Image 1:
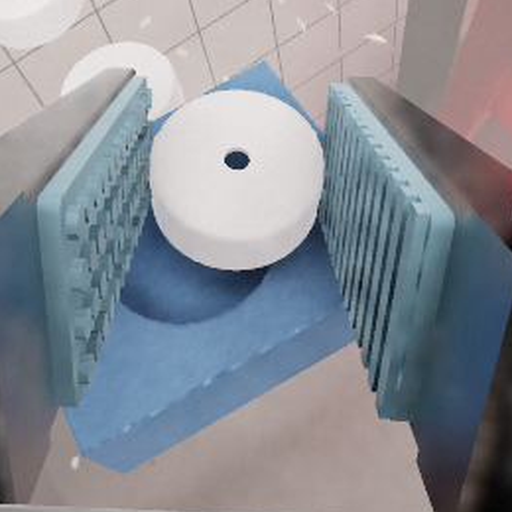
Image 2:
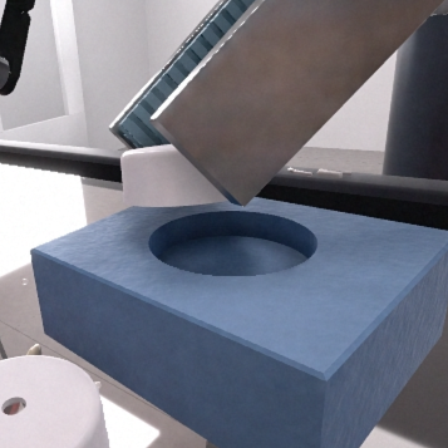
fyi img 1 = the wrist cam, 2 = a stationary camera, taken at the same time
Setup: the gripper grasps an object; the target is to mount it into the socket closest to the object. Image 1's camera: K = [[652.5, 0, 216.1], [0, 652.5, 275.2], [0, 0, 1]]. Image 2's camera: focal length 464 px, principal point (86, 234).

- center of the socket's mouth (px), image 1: (186, 238)
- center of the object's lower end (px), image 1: (235, 193)
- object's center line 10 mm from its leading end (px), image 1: (236, 163)
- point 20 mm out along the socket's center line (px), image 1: (160, 183)
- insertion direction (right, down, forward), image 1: [0.17, 0.41, 0.90]
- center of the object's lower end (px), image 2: (188, 194)
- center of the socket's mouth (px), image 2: (228, 238)
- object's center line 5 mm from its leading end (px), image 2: (187, 173)
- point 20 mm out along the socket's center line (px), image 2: (228, 148)
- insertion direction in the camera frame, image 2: [0.12, 0.92, 0.38]
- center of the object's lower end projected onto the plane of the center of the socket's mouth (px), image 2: (189, 226)
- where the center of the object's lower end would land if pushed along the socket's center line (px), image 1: (241, 214)
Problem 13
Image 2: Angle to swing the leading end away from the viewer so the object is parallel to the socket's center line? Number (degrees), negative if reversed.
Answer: 10.1
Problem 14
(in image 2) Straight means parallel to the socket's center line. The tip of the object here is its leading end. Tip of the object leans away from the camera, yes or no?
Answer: No
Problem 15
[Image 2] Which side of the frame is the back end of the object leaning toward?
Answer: Left
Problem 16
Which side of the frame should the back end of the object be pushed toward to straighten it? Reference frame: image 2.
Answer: Right
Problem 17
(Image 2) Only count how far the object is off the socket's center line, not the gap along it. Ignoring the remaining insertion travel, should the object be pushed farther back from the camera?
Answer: No.
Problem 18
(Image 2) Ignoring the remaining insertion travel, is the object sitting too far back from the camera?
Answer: Yes.
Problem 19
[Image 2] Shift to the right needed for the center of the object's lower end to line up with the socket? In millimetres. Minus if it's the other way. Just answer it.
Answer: 8.5
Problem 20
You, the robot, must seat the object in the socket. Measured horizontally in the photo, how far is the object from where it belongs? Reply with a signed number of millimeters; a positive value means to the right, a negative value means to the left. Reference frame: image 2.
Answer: -8.5 mm
